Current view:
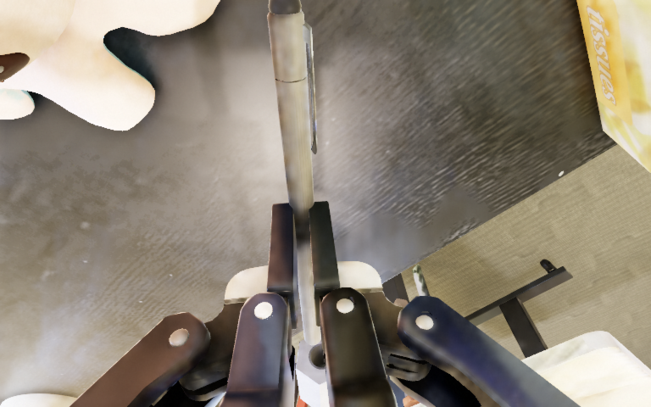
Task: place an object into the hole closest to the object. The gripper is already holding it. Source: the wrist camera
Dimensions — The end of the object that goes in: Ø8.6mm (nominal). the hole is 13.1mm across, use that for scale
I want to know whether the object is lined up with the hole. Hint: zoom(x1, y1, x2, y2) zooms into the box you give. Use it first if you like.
zoom(240, 267, 380, 407)
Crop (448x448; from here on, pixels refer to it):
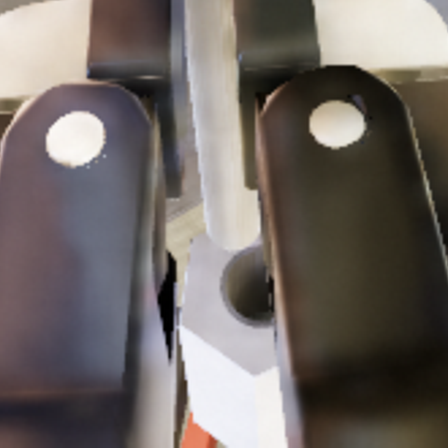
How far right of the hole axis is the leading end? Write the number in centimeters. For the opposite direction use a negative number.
-0.4
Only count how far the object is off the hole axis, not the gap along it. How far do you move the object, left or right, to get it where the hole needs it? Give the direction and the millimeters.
4 mm right
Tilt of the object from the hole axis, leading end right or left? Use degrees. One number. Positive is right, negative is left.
0
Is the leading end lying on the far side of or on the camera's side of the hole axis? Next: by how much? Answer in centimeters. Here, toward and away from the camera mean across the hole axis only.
0.5 cm to the camera's side
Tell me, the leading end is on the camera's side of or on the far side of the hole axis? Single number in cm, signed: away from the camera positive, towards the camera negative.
-0.5
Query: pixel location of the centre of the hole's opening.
x=262, y=285
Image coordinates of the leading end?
x=234, y=227
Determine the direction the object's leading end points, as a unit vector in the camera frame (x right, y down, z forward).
[0.02, 0.75, 0.66]
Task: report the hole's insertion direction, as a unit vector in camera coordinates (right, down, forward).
[0.02, 0.75, 0.66]
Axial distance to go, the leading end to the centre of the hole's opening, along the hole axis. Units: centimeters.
3.1 cm
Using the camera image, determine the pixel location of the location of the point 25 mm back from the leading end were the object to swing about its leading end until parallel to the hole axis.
x=227, y=139
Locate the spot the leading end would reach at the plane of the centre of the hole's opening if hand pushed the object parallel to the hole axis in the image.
x=241, y=316
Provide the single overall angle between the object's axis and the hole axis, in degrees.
0
